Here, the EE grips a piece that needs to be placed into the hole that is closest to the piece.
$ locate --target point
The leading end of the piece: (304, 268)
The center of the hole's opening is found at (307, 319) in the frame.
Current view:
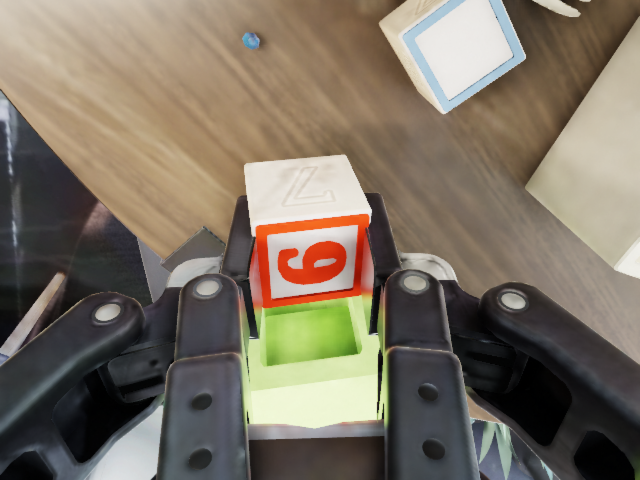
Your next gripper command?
Swing the piece's back end 4° left and 4° toward the camera, pivoting on its leading end. Twist it 4° clockwise, as seen from its back end. Move the piece 1.1 mm left and 4.8 mm toward the camera. Then push it straight in.
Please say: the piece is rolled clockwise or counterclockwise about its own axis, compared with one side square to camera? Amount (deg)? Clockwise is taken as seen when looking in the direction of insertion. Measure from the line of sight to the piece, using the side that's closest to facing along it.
Counterclockwise, 8°
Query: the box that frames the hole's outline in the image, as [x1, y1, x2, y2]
[258, 277, 363, 367]
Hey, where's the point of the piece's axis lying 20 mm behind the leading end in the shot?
(303, 216)
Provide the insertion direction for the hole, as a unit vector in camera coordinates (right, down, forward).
[0.06, 0.73, 0.68]
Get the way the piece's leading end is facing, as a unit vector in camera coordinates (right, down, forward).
[0.00, 0.78, 0.63]
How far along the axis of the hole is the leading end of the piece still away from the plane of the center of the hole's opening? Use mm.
18.7 mm
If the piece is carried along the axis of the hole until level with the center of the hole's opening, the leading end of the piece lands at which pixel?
(309, 307)
